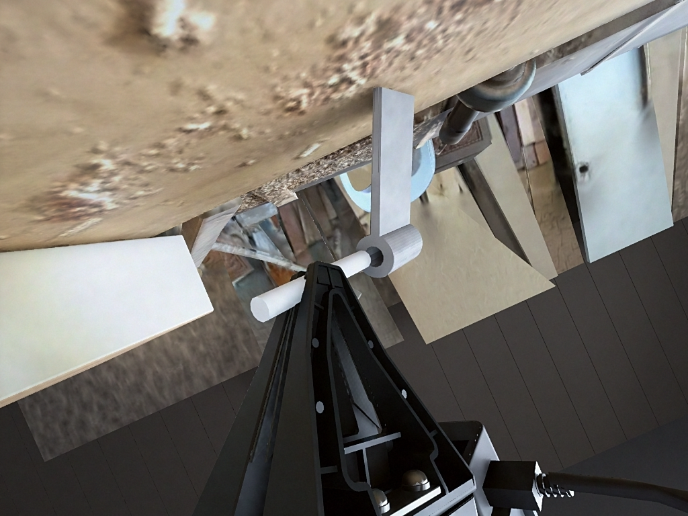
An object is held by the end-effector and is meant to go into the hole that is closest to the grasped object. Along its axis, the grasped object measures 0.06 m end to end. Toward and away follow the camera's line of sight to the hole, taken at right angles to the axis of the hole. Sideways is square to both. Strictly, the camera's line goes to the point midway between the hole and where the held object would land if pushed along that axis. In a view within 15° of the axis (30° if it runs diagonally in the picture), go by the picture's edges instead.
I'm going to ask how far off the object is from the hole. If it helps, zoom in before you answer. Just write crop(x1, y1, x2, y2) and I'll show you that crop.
crop(300, 220, 400, 320)
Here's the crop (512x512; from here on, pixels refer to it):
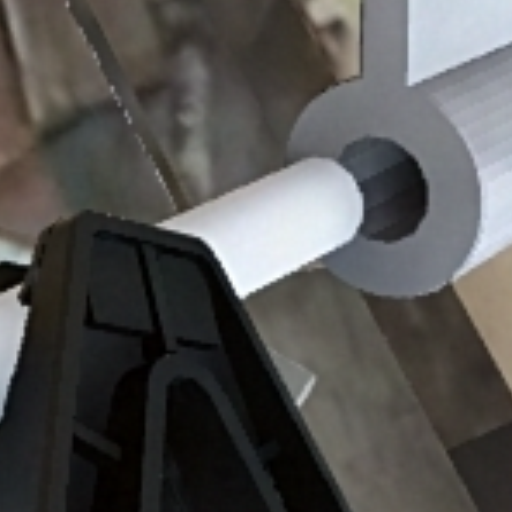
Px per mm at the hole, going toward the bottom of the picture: 11.8
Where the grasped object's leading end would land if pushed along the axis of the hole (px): (338, 193)
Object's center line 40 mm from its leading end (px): (15, 350)

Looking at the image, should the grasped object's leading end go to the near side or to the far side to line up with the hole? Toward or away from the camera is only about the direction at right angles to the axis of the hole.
Near side

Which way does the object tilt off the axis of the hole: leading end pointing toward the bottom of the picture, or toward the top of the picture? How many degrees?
0 degrees
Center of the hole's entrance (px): (379, 189)
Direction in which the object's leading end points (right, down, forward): [0.55, -0.24, 0.80]
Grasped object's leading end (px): (321, 202)

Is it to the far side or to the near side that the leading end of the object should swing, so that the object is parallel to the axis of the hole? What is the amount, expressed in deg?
Near side, 1 degree
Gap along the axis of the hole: 3 mm
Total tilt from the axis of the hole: 1 degree
